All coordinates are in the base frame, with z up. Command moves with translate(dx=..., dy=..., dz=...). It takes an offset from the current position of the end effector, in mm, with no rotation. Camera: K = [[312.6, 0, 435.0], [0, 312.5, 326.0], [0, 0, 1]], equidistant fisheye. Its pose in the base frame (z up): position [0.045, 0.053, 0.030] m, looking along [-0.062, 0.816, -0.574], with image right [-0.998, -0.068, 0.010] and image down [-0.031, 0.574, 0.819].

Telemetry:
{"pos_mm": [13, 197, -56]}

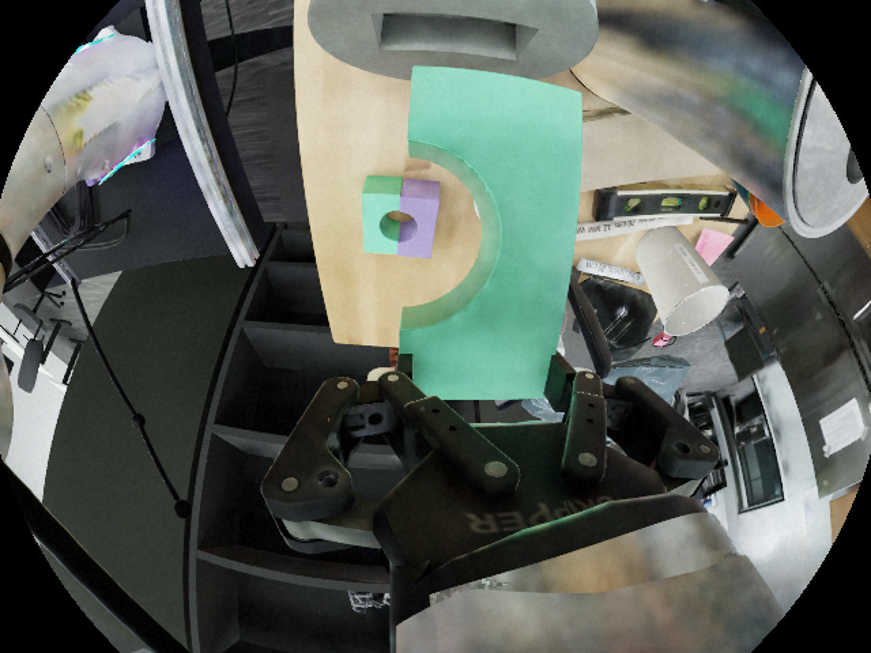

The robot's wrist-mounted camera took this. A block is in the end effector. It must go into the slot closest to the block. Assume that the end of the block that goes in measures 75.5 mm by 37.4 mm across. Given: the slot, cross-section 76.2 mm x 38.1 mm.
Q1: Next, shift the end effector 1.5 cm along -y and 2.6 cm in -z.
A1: translate(dx=0, dy=-15, dz=-26)
